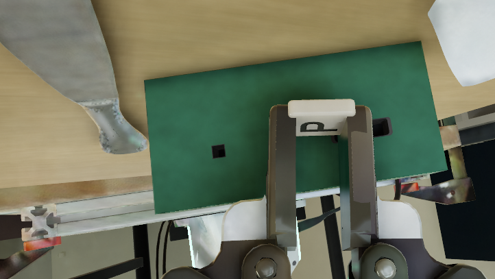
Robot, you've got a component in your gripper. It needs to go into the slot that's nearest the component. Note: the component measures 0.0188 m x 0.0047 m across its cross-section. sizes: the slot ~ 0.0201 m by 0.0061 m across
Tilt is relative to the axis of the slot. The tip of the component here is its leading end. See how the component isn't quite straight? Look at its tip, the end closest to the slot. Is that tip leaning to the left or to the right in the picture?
Left

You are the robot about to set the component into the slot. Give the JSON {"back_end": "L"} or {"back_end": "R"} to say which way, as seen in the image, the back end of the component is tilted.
{"back_end": "R"}

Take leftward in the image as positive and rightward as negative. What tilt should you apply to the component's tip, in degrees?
-3.2°

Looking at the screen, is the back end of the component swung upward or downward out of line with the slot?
upward

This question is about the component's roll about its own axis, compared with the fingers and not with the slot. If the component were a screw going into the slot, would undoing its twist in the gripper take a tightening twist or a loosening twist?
It would take a tightening twist of 2.1 degrees.

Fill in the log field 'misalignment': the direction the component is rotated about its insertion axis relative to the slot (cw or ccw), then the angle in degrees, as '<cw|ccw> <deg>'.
cw 6.1

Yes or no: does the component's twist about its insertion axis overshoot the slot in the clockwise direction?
Yes

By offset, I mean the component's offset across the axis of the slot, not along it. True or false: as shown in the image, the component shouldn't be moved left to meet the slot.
True

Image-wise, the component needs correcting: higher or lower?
Higher

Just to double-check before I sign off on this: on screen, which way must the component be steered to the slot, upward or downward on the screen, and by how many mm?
Upward, 3 mm

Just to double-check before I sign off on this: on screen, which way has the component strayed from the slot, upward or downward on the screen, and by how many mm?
Downward, 3 mm
